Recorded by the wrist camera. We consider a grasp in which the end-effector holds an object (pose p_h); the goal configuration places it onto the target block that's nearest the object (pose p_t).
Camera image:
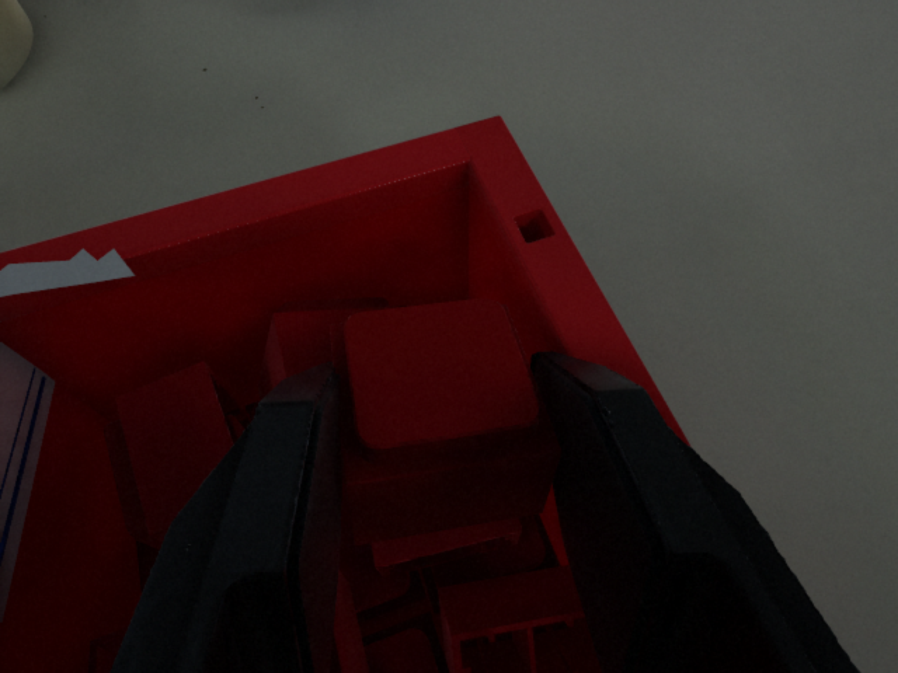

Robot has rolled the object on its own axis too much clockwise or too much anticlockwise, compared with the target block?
clockwise
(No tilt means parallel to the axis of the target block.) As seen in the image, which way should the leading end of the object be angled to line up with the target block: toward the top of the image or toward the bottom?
top
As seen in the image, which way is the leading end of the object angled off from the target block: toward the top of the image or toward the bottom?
bottom
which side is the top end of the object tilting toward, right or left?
right
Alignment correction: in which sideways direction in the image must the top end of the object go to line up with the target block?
Left
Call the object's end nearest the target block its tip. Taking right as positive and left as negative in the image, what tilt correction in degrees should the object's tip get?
3.6°
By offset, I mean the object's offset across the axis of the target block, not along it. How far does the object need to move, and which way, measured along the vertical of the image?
3.7 mm toward the bottom
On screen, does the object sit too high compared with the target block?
Yes
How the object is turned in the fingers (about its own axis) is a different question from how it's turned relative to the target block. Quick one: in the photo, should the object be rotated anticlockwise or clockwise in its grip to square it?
It should be rotated clockwise in its grip.
